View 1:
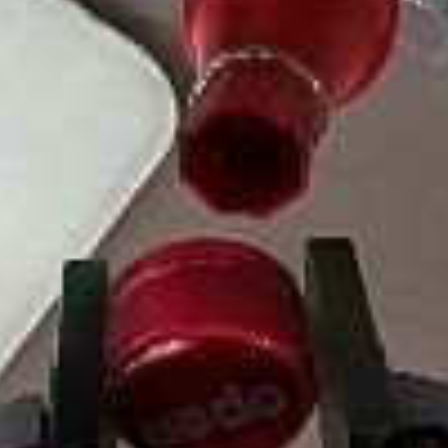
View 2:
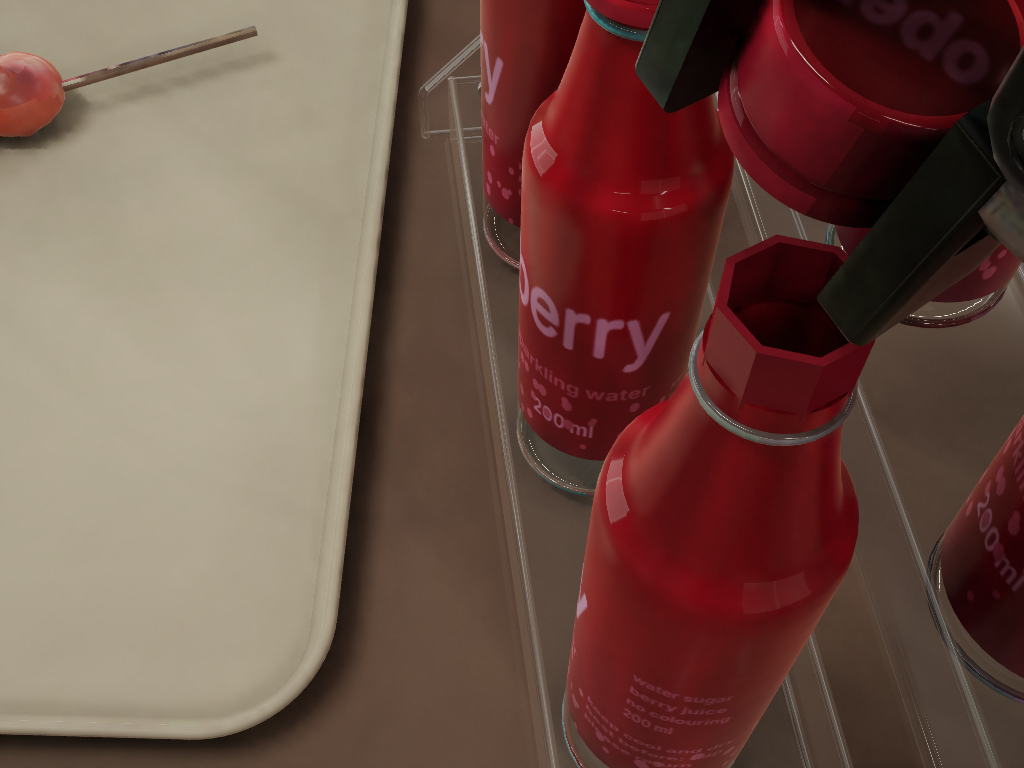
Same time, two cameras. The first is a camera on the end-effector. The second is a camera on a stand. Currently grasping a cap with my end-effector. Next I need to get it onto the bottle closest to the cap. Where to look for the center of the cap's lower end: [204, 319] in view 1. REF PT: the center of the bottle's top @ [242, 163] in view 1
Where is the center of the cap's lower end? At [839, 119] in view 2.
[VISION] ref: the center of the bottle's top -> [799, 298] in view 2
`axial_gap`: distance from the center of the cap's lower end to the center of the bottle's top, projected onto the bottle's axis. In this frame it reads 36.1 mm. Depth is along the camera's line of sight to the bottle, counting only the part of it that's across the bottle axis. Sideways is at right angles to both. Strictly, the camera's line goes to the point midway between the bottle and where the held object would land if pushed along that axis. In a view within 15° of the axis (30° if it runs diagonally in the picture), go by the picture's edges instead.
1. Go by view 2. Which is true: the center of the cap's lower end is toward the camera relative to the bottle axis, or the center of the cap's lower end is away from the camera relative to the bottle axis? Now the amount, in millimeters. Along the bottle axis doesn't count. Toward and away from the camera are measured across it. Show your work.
View 2: leading end at [839, 119], bottle at [799, 298]
View 1: leading end at [204, 319], bottle at [242, 163]
Let g be the gap along the axis, d the offset away from view 2's camera, and s the offset to the right in view 2
s ≈ -2.3 mm
In view 2 it looks 21.0 mm out along the axis: 0.65 g + 0.76 d + 0.01 s = 21.0
In view 1 it looks 23.0 mm out along the axis: 0.55 g - 0.54 d - 0.64 s = 23.0
Solving: g = 36.0 mm, d = -3.2 mm
Answer: 3.2 mm toward
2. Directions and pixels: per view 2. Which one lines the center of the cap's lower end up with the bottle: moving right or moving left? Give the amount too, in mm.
2.3 mm right
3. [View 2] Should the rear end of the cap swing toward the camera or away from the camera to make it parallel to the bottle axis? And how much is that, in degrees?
8° away
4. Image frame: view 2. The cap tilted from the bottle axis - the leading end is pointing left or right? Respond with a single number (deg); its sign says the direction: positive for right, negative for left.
-11
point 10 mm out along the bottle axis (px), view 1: [233, 195]
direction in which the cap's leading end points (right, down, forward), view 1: [0.02, -0.58, 0.82]
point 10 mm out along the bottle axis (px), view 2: [815, 251]
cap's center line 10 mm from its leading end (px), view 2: [876, 63]
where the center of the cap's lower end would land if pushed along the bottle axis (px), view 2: [777, 311]
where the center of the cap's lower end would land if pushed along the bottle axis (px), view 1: [243, 183]
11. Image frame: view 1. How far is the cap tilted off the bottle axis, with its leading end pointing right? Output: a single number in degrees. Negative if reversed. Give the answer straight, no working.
-13
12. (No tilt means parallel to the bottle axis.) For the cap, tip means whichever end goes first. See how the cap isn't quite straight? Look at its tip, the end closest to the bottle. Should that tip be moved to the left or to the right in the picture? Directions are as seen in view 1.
Right
